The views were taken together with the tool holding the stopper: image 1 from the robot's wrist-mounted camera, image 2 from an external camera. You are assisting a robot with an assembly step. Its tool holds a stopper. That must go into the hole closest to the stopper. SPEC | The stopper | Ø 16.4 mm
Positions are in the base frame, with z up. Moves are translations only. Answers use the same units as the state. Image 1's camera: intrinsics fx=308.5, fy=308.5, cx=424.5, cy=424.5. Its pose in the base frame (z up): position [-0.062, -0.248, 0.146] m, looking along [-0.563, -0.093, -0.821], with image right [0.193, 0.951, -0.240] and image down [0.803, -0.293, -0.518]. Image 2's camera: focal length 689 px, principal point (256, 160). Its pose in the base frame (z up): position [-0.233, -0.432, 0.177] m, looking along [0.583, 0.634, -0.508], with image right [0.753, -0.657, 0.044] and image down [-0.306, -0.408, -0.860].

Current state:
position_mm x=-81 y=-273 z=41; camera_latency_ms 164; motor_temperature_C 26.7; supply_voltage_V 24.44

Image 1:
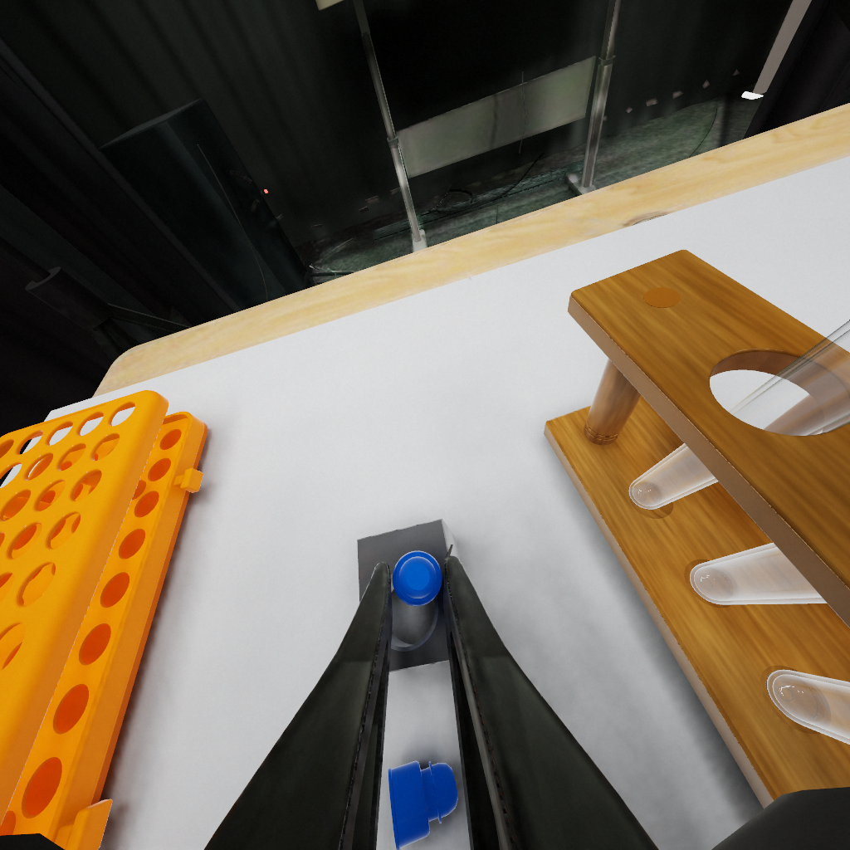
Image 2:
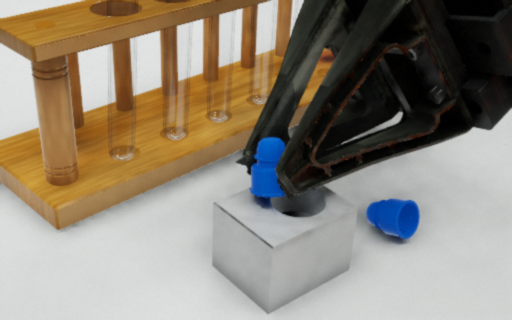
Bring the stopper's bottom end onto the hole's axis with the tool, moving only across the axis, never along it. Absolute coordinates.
x=-74 y=-280 z=41
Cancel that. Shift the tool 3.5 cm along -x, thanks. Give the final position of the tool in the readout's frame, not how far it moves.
x=-116 y=-273 z=41
